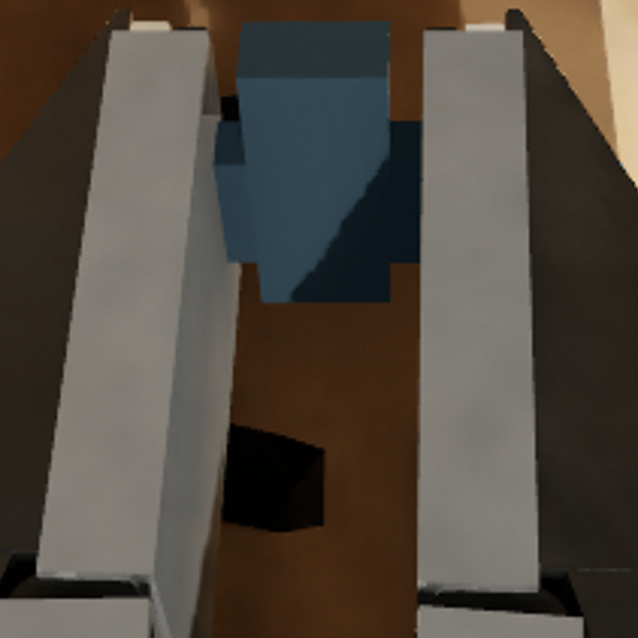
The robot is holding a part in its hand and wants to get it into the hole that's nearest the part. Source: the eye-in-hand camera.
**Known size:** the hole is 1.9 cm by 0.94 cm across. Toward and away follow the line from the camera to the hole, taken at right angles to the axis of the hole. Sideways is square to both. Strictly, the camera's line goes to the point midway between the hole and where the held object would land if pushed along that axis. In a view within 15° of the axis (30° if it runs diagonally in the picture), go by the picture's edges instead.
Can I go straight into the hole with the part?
No. Swing the part's tail end 21° to the right and 13° further from the camera, pivoting on its leading end. Shift the part 1.7 mm to the right. Then slide it straight in.

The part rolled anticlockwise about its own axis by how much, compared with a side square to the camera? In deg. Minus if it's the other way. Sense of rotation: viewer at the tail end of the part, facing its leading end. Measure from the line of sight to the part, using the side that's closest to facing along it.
-4

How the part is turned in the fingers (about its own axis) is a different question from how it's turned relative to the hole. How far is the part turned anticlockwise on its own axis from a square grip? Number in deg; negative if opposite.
1
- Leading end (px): (327, 273)
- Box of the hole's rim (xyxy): [105, 404, 325, 533]
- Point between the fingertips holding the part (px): (322, 175)
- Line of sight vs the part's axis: 35°
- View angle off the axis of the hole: 35°
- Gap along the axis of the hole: 28.3 mm
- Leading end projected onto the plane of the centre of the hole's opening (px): (198, 461)
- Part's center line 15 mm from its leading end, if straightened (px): (414, 144)
